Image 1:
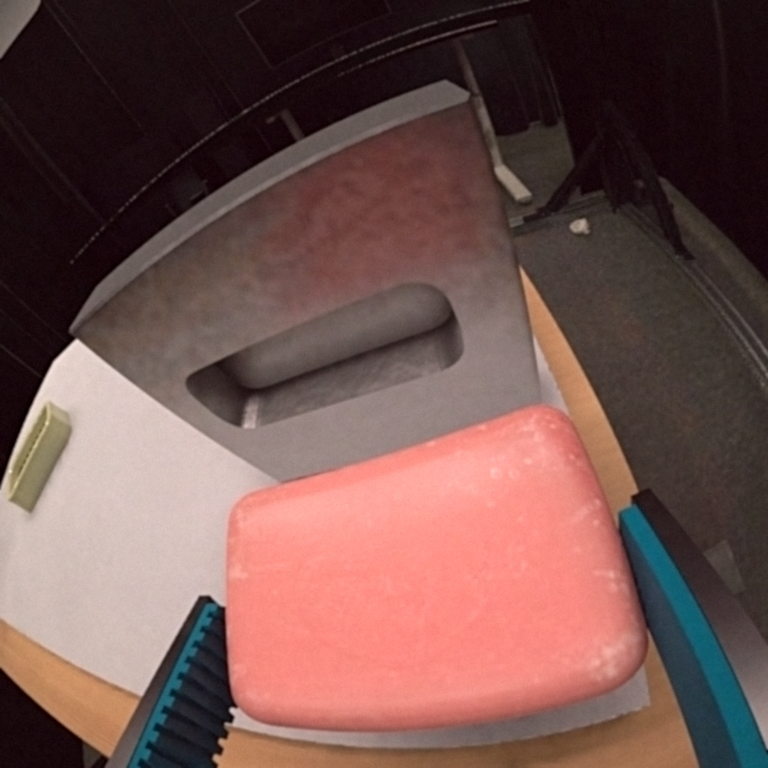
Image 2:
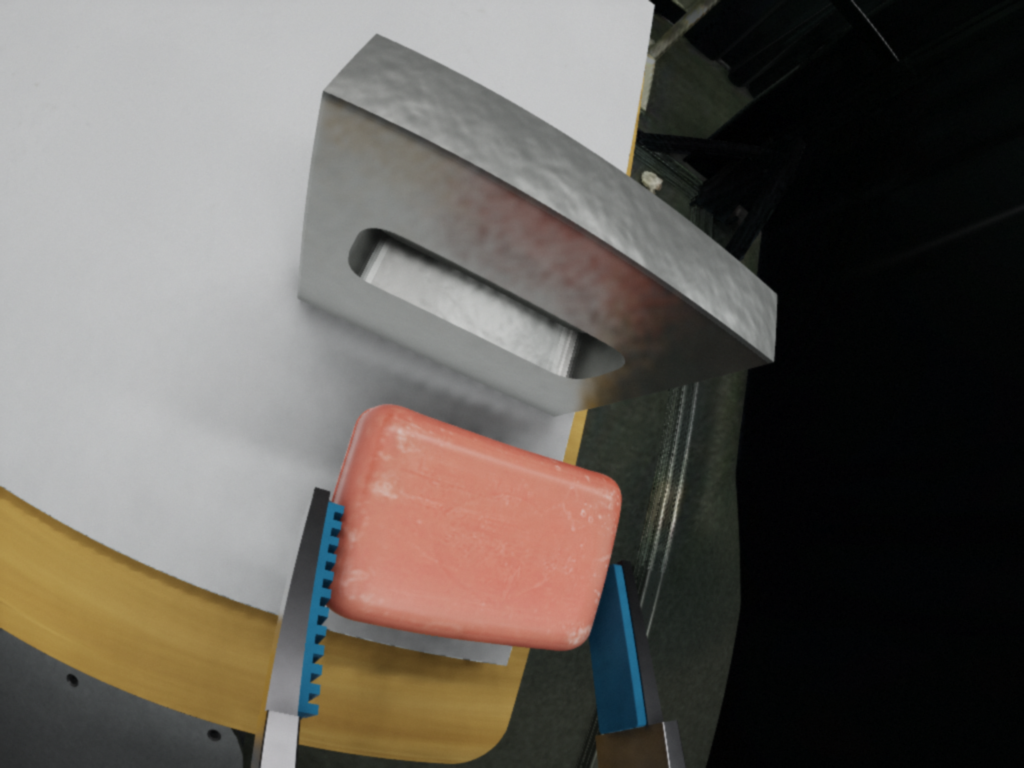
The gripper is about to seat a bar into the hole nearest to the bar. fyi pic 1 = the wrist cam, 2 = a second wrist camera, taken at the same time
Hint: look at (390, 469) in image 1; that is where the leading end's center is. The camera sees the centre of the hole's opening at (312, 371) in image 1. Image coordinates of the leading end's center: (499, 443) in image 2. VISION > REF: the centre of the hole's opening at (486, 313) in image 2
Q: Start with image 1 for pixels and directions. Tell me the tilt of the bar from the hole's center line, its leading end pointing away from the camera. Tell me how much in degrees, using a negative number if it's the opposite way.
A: 1
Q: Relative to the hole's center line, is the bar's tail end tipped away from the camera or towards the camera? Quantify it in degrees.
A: Towards, 1°
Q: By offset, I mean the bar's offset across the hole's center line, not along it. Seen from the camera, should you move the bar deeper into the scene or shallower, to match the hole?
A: Deeper
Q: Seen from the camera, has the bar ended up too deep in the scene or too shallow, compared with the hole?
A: Too shallow
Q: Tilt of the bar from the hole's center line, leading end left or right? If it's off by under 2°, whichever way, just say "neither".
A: Left
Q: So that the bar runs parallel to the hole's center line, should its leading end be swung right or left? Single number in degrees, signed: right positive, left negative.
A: 4
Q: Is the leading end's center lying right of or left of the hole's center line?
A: Right
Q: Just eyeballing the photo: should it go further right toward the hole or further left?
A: It should go further left.
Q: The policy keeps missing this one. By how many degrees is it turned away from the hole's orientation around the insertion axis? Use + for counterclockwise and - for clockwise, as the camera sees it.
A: -2°
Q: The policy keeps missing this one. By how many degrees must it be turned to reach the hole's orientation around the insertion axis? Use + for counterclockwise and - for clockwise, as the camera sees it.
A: 2°
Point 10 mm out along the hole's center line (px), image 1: (310, 401)
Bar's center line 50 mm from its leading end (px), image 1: (427, 701)
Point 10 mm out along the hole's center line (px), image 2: (474, 345)
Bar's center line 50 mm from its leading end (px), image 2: (455, 617)
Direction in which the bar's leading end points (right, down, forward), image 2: [0.24, -0.93, 0.29]
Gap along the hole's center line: 30.7 mm
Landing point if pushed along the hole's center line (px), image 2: (530, 347)
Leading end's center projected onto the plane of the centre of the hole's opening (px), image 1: (383, 364)
